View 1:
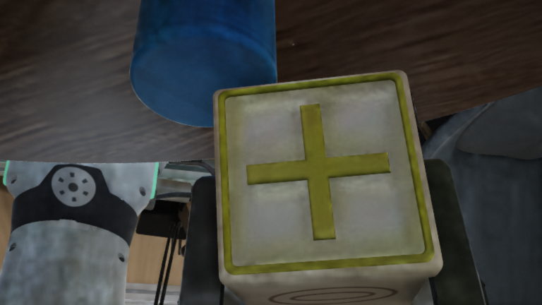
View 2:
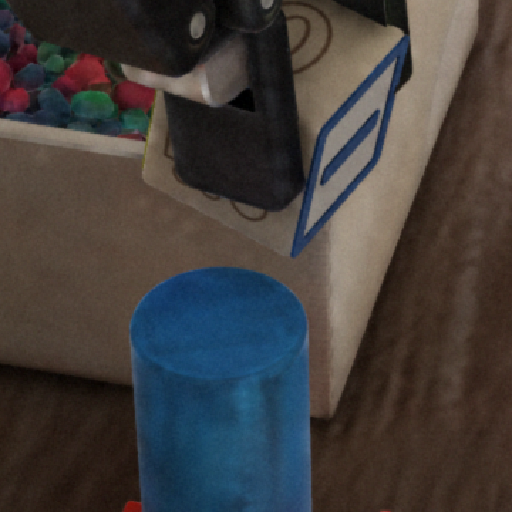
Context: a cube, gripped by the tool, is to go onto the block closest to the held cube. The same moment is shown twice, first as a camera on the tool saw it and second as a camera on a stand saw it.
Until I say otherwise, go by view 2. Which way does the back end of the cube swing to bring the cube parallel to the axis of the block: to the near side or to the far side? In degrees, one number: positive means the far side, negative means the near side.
5

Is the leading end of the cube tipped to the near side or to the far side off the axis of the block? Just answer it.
far side

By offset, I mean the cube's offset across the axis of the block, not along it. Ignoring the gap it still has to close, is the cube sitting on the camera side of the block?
No

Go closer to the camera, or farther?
Closer.

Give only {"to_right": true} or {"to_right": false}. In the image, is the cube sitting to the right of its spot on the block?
{"to_right": true}

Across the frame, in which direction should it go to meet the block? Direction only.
left

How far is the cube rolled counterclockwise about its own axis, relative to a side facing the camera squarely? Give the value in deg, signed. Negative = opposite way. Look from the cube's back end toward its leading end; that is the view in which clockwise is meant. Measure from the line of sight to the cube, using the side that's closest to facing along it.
-26

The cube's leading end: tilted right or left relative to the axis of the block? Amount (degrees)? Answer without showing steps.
left, 7 degrees
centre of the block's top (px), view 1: (204, 86)
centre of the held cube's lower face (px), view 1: (312, 121)
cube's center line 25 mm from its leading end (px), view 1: (323, 264)
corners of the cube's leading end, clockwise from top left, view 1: (209, 83), (407, 63), (392, 151), (245, 163)
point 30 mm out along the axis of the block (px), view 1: (195, 221)
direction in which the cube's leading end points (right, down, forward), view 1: [-0.03, -0.91, 0.41]
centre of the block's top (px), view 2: (218, 322)
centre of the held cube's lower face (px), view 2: (259, 171)
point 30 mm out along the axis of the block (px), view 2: (212, 182)
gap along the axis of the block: 15.1 mm
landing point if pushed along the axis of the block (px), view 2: (261, 239)
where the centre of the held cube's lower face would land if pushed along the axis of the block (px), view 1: (308, 57)
